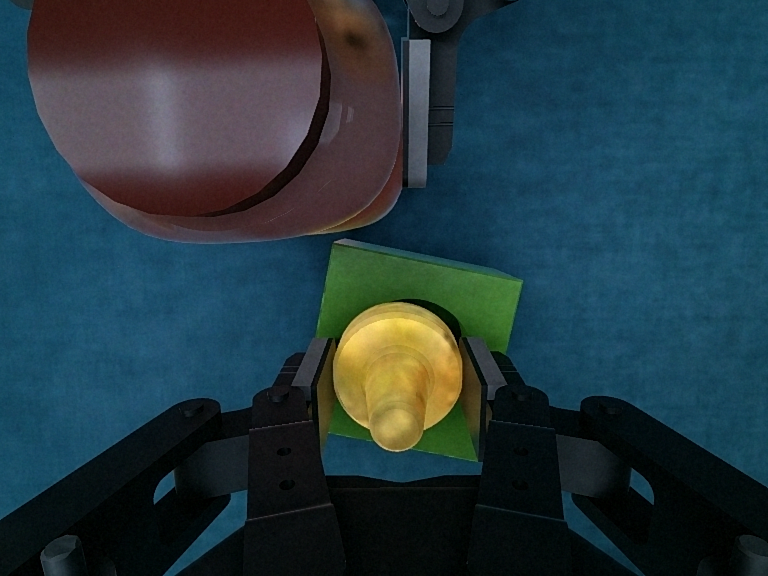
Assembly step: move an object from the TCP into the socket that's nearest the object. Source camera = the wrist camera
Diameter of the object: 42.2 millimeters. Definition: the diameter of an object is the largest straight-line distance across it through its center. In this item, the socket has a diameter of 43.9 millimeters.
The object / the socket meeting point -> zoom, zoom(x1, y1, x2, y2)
zoom(290, 190, 570, 470)
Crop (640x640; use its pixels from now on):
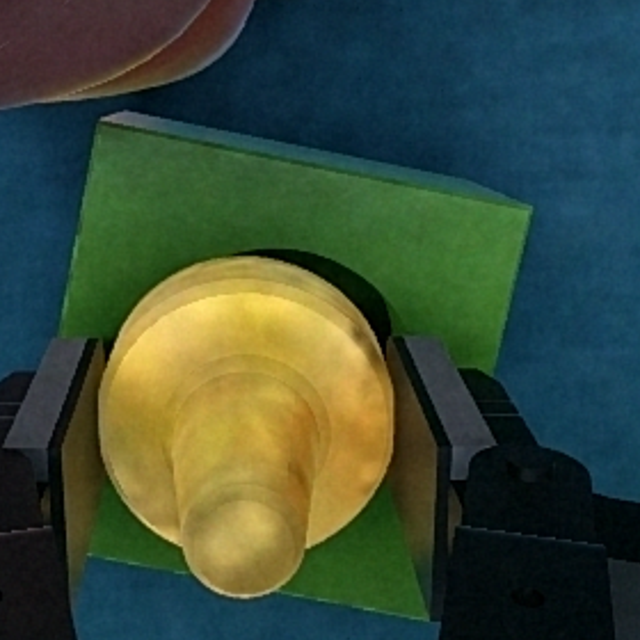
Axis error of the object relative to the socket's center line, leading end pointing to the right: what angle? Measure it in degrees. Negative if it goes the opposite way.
1.4
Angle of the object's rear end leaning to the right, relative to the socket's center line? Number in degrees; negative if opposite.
-1.4
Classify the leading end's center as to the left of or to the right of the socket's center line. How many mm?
Left, 4.4 mm
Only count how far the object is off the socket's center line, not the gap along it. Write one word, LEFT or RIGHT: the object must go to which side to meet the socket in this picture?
RIGHT
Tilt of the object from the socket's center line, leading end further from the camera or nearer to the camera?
Nearer
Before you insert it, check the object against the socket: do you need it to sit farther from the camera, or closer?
Farther
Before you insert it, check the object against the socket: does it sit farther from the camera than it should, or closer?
Closer
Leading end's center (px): [245, 390]
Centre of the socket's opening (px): [274, 391]
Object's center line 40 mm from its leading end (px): [245, 511]
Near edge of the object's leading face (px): [229, 254]
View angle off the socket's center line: 16.7 degrees
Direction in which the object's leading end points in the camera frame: [0.03, -0.19, 0.98]
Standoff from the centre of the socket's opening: 1.5 mm
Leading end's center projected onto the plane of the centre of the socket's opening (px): [245, 387]
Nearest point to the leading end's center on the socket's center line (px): [275, 394]
